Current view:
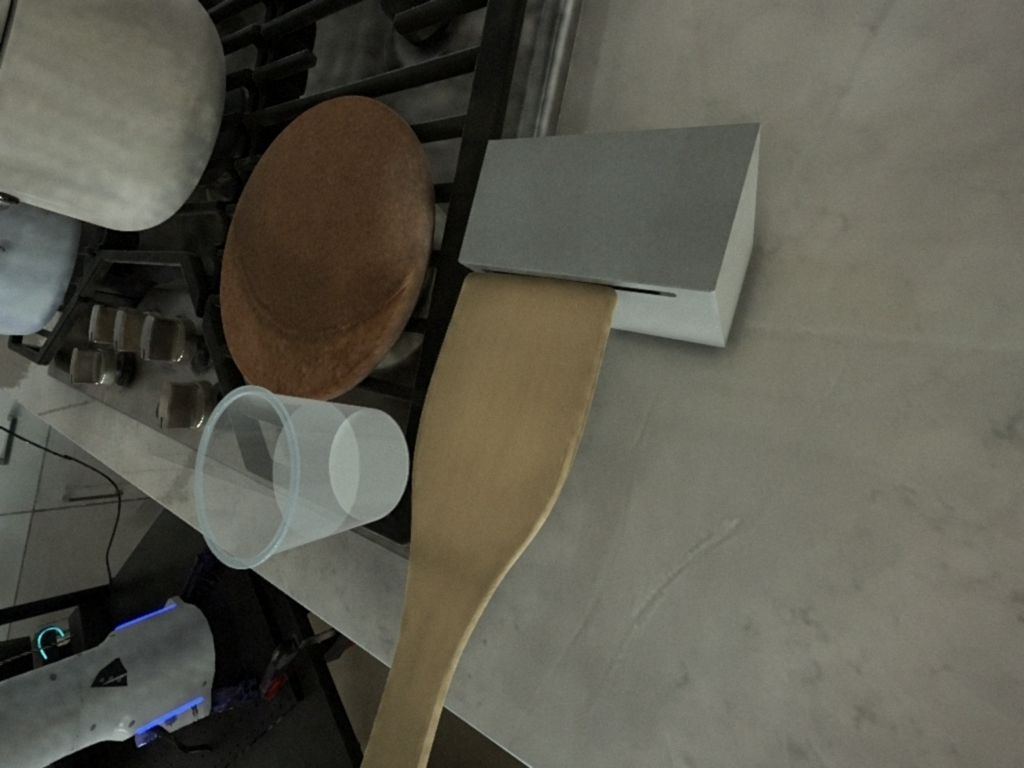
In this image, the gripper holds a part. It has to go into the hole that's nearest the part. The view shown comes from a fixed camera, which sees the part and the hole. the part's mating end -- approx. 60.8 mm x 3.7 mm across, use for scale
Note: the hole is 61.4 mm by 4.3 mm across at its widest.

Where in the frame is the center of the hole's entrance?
(568, 281)
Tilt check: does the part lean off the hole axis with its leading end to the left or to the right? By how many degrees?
Right, 1.2 degrees
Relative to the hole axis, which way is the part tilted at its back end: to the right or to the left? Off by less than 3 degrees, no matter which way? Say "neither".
neither
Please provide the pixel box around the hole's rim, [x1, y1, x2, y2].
[490, 270, 661, 295]
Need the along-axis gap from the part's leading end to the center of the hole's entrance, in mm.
0.6 mm
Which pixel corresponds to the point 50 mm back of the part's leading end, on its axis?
(496, 417)
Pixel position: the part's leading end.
(536, 277)
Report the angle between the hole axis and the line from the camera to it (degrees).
76.6 degrees
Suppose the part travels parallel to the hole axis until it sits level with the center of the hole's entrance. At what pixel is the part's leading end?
(537, 275)
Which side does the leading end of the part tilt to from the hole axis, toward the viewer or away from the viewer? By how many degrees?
Away, 4.3 degrees
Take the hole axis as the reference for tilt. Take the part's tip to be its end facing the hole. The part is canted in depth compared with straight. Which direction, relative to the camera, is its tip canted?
Away from the camera
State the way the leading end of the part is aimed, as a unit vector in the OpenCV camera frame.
[0.28, -0.96, 0.04]
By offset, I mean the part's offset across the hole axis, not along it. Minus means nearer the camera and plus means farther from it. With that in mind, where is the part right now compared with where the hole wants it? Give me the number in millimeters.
+2.5 mm
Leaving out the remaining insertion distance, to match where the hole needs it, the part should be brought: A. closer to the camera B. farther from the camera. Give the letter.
A
